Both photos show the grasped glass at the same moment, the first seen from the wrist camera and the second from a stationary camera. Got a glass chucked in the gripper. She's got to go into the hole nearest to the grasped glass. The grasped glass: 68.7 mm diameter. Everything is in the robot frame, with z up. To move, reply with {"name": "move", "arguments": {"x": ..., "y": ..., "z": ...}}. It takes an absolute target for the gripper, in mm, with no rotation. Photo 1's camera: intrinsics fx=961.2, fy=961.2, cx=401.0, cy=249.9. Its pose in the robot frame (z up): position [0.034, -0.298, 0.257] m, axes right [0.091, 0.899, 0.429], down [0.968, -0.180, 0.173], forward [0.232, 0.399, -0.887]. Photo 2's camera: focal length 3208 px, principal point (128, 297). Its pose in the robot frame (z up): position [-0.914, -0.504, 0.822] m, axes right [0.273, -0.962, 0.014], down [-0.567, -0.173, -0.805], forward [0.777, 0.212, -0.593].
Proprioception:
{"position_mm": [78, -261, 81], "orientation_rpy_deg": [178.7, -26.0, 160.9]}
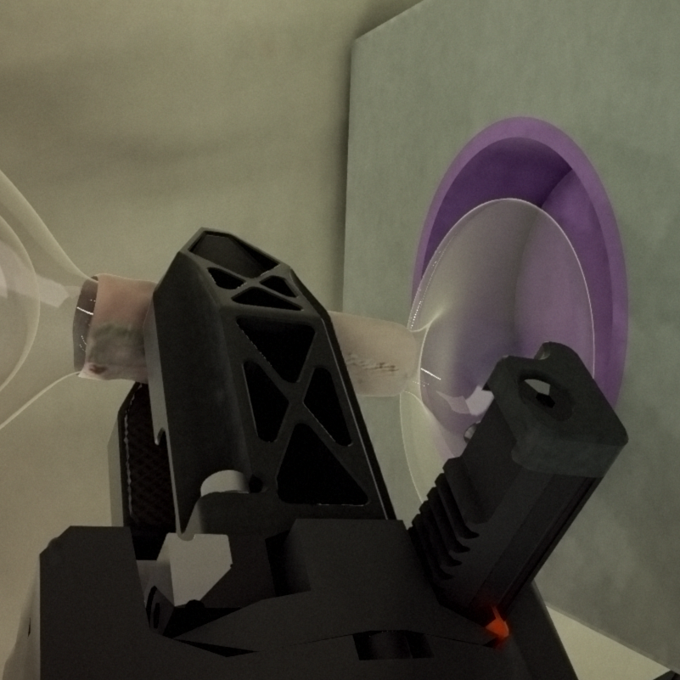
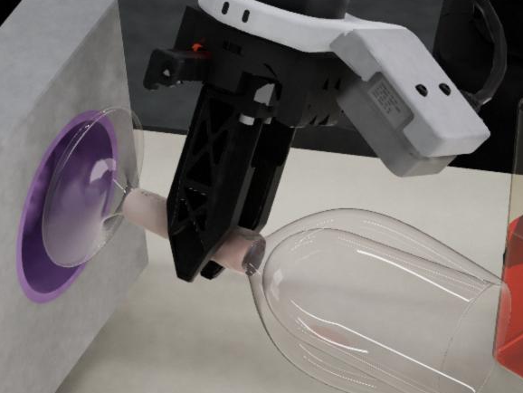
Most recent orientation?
[178.7, -26.0, 160.9]
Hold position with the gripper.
{"name": "move", "arguments": {"x": 78, "y": -261, "z": 81}}
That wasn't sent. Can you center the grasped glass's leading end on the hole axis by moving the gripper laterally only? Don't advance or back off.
{"name": "move", "arguments": {"x": 68, "y": -259, "z": 75}}
